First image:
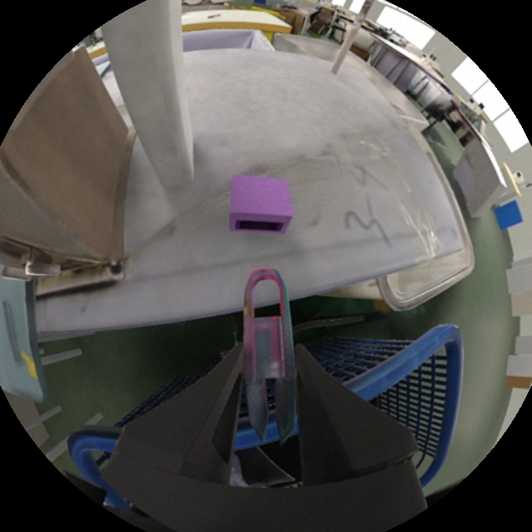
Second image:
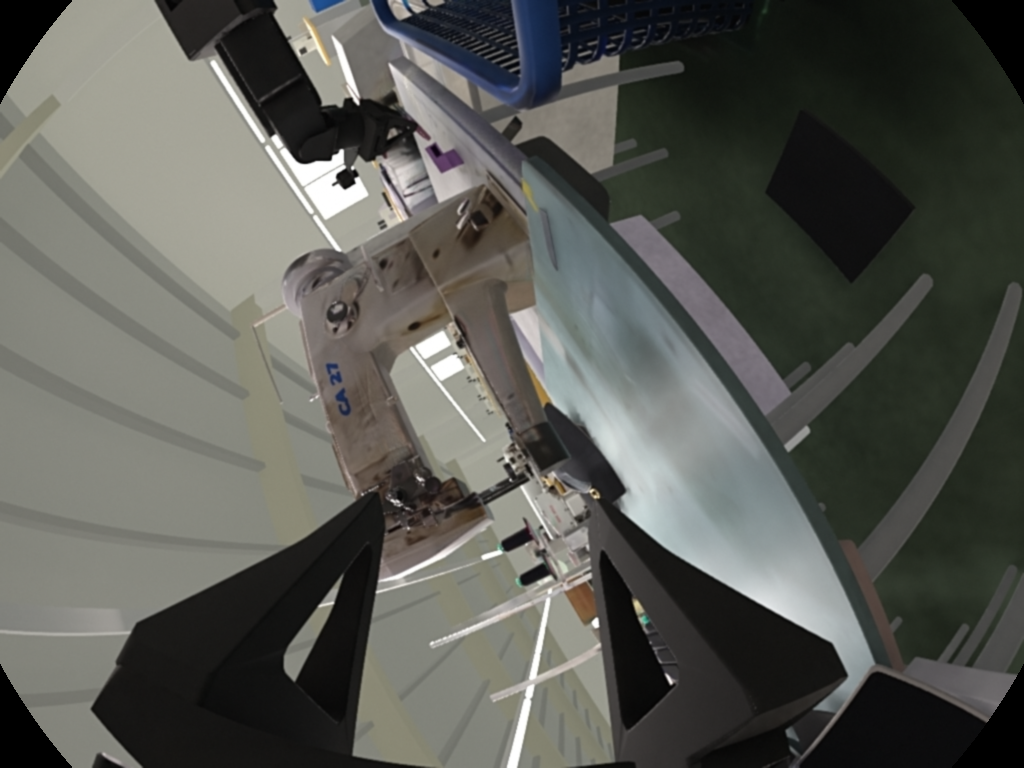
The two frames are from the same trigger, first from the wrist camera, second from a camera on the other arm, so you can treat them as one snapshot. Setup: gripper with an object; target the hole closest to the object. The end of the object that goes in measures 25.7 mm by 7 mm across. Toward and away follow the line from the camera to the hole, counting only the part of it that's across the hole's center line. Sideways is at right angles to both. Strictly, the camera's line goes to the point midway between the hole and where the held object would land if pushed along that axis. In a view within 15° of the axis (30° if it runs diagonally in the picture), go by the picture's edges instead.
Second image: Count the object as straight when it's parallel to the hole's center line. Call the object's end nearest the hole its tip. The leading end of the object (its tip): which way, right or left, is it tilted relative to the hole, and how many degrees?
Right, 7.3°

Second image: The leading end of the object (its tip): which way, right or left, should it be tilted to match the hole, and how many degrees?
Left, 7.3°

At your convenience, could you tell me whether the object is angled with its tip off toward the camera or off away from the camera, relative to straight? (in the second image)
Away

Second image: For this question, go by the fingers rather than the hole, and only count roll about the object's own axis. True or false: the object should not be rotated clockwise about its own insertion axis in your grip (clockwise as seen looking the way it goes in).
False

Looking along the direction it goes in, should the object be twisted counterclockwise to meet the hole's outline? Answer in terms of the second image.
No.

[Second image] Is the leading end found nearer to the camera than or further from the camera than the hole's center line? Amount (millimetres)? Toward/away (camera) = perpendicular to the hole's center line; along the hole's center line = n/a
further, 2.3 mm
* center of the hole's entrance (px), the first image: (259, 225)
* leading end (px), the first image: (265, 270)
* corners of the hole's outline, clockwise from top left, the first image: (240, 220), (280, 223), (277, 230), (239, 228)
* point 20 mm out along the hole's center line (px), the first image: (260, 250)
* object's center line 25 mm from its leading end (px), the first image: (266, 307)
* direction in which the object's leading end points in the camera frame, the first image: [-0.04, -0.86, 0.51]
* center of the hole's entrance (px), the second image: (435, 150)
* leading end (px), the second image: (427, 138)
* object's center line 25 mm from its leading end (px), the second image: (420, 131)
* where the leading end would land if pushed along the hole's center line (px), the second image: (435, 150)
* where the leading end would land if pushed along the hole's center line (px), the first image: (262, 225)
